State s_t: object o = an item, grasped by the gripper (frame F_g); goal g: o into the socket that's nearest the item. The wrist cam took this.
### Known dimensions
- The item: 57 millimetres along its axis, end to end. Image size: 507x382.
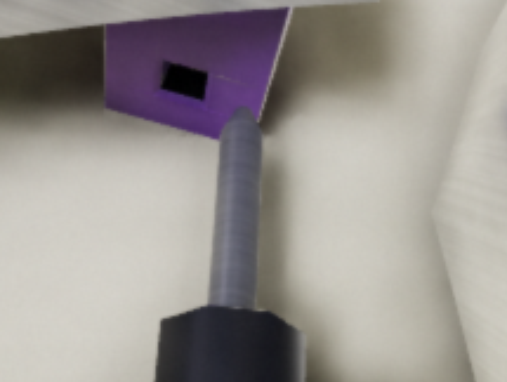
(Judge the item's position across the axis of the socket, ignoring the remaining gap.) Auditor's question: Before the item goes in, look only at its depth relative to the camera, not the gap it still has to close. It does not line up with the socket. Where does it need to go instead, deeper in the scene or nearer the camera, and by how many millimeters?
Deeper in the scene, 7 mm
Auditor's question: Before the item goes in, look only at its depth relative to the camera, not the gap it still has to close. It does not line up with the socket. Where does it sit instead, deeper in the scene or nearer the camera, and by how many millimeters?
Nearer the camera, 7 mm
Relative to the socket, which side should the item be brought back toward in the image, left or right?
Left
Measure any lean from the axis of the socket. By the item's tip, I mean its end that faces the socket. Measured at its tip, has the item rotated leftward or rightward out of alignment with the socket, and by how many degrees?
Leftward, 11°
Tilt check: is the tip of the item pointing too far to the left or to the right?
left
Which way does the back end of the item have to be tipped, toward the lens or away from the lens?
Away from the lens
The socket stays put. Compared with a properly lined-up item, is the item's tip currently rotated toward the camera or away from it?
The tip is rotated 4° away from the camera.
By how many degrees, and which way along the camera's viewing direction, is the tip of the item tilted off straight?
4° away from the camera
